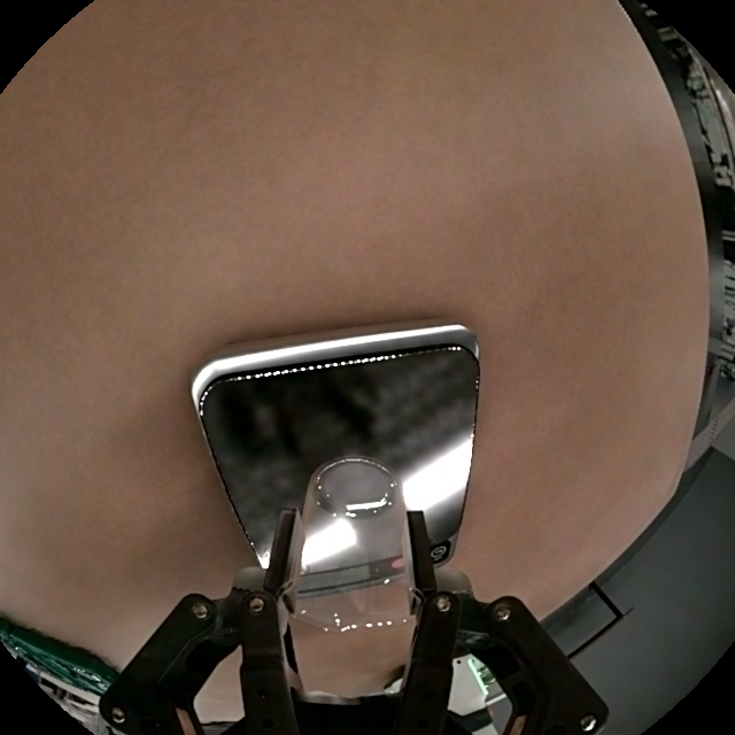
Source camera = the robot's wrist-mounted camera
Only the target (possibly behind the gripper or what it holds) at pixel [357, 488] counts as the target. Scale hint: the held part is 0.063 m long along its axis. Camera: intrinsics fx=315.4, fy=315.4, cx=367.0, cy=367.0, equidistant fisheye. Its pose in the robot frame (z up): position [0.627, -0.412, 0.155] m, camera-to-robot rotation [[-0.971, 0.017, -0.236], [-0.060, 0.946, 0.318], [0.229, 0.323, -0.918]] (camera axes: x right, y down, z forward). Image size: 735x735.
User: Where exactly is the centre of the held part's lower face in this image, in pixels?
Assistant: (356, 486)
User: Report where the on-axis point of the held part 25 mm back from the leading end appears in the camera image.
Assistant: (354, 528)
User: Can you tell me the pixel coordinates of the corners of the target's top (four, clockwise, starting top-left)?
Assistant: (188, 381), (483, 340), (459, 538), (267, 579)
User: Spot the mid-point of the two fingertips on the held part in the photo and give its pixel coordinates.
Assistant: (353, 525)
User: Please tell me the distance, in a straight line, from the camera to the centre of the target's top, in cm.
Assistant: 17.4 cm
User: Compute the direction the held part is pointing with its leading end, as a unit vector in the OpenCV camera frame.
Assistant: [0.01, -0.40, 0.92]
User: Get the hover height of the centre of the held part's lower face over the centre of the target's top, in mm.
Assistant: 15.8 mm
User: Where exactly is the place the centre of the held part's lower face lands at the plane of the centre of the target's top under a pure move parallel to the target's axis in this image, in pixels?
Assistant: (350, 467)
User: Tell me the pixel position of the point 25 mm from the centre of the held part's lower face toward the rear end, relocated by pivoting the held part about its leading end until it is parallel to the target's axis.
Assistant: (368, 524)
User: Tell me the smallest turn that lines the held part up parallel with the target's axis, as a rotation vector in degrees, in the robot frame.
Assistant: [5, -13, 0]
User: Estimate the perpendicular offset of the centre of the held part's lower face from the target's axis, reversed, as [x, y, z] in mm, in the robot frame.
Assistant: [-4.6, 15.4, 0.0]
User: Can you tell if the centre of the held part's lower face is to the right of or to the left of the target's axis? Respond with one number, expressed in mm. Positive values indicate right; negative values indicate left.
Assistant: -0.3
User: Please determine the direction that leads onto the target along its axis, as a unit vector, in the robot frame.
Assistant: [0.00, 0.00, -1.00]
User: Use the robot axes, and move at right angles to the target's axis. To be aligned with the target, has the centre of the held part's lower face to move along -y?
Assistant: No
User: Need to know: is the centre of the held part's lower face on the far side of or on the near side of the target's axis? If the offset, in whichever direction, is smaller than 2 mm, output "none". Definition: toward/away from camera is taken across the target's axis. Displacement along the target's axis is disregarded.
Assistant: Near side
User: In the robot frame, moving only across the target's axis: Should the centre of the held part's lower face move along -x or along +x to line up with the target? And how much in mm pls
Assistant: -x, 4.6 mm
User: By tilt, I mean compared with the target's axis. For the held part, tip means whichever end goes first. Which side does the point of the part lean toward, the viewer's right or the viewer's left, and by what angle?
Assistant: The viewer's right, 14°
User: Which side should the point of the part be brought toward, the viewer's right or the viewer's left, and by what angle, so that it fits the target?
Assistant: The viewer's left, 14°
